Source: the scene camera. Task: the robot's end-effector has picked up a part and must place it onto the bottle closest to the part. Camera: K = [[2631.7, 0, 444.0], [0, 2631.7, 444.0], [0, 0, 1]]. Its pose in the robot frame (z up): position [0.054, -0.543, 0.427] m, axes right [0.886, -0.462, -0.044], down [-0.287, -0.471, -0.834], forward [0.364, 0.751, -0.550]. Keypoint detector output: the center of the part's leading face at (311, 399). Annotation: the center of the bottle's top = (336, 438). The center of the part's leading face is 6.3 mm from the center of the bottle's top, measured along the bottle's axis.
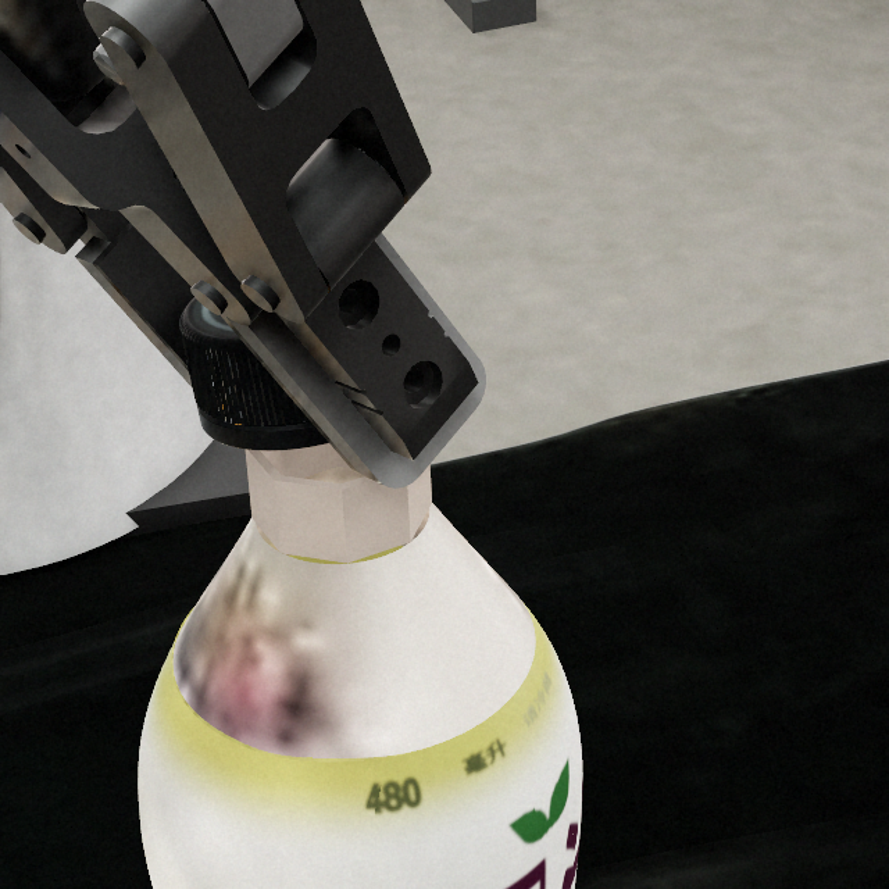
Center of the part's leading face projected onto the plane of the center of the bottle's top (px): (314, 436)
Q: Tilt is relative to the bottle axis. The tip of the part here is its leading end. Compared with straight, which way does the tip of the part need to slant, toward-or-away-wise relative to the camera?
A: Away from the camera
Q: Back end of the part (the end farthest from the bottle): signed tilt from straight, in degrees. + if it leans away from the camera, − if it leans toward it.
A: 8.3°
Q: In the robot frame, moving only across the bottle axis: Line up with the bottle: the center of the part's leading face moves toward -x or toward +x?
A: +x
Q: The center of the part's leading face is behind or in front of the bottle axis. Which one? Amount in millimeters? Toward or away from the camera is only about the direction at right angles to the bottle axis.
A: 0.9 mm behind
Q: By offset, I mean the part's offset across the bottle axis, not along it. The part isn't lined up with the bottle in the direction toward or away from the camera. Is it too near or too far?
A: Too far
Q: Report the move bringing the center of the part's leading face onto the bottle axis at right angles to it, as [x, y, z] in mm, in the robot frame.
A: [2.5, -2.1, 0.0]
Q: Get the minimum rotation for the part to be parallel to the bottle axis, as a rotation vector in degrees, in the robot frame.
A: [10, 3, 0]
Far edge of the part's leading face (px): (309, 355)
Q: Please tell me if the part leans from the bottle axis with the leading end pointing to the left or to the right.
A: Right
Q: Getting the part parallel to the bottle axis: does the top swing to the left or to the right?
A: Right
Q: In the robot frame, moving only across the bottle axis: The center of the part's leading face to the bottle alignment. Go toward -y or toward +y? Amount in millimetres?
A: 2.1 mm -y
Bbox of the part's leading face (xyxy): [201, 351, 421, 451]
